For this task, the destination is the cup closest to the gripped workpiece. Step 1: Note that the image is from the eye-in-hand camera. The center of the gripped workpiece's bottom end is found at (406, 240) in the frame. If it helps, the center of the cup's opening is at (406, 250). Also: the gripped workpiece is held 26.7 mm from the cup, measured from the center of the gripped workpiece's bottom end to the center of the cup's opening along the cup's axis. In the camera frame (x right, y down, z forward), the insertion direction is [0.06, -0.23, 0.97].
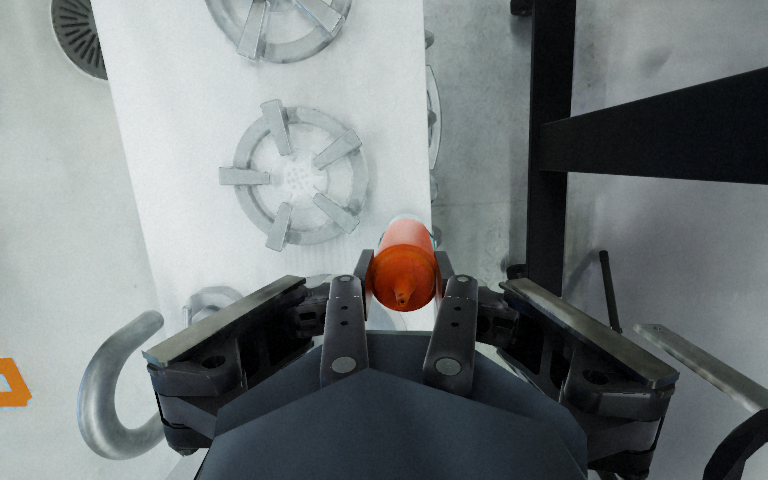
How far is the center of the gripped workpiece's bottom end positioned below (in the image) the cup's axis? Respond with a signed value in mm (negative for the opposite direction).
-14
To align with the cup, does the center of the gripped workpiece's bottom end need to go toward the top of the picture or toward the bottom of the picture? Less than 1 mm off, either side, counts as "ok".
down
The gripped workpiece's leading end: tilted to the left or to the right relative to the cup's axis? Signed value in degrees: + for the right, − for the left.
1
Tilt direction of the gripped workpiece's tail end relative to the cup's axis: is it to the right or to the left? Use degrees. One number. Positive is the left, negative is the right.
1
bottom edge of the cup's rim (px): (406, 276)
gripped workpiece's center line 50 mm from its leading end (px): (405, 259)
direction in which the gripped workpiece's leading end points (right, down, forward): [0.08, -0.22, 0.97]
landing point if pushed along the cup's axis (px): (406, 233)
